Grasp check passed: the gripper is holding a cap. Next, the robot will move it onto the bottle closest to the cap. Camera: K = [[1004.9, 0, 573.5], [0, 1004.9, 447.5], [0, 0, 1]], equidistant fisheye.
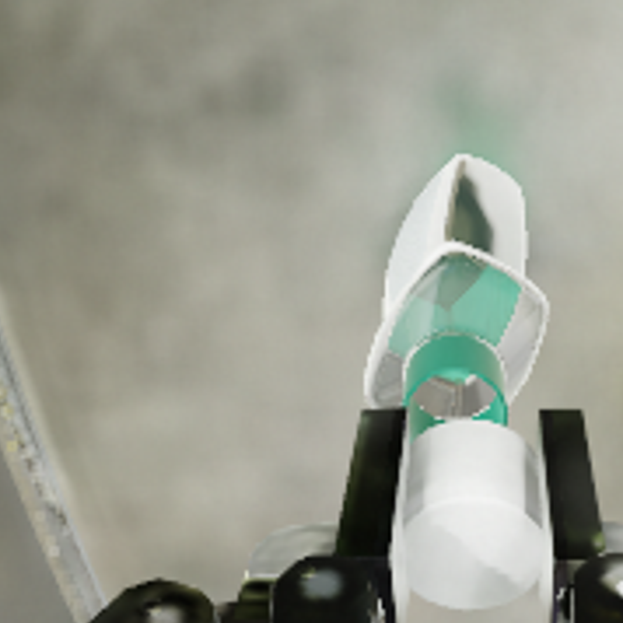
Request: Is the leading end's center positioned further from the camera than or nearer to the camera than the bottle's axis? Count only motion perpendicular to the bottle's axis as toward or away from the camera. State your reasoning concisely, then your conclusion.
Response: Leading end at (468,477), bottle at (454,416)
Gap along the axis ≈ 31.1 mm
Pushed straight on, it lands at (465,393)
Its miss has a component of 22.9 px nearer to the camera
Scale that way ≈ 4.8 px/mm
Offset = 22.9 / 4.8 = 4.8 mm
Answer: nearer
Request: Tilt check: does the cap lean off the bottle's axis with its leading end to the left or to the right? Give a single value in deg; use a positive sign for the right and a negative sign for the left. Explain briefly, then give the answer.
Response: Leading end at (468,477)
10 mm back along its center line: (470,518)
If it were straight, that would be at (470,511)
The difference has a component of 0.4 px to the left
At about 6.62 px/mm, that's 0.4 / 6.62 = 0.1 mm
Its tail end leans asin(0.1 / 10) = 1° that way, so its leading end points to the right
Answer: 1
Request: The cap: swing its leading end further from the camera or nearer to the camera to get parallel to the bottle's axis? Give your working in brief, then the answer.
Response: Leading end at (468,477)
10 mm back along its center line: (470,518)
If it were straight, that would be at (470,511)
The difference has a component of 8.3 px further from the camera
At about 5.6 px/mm, that's 8.3 / 5.6 = 1.5 mm
Its tail end leans asin(1.5 / 10) = 9° that way, so its leading end points nearer to the camera
Answer: further
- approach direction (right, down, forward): [-0.11, -0.48, 0.87]
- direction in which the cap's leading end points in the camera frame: [-0.10, -0.60, 0.79]
